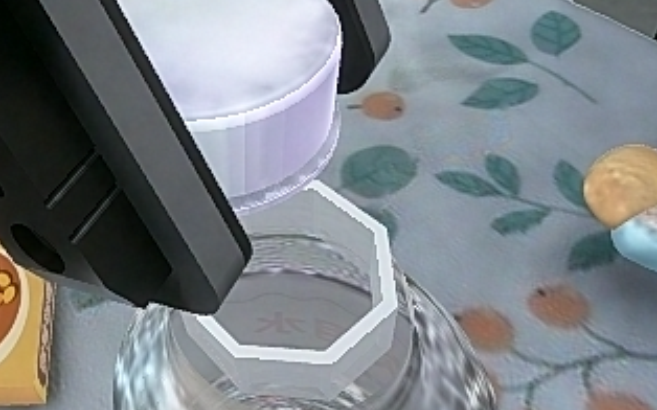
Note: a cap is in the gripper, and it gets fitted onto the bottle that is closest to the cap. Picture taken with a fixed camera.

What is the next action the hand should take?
Tilt the cap's upper end 4.1° left and 4.8° toward the camera, pivoting on its lower end. Shift the cap 7 mm right and 13 mm toward the camera. Then guide it straight on.

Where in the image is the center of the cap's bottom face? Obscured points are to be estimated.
(198, 121)

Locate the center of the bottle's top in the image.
(278, 261)

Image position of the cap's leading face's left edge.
(72, 132)

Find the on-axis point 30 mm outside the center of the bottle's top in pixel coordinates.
(263, 85)

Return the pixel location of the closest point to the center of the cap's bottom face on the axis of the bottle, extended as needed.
(273, 201)

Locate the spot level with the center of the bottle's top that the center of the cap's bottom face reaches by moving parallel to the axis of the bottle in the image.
(210, 181)
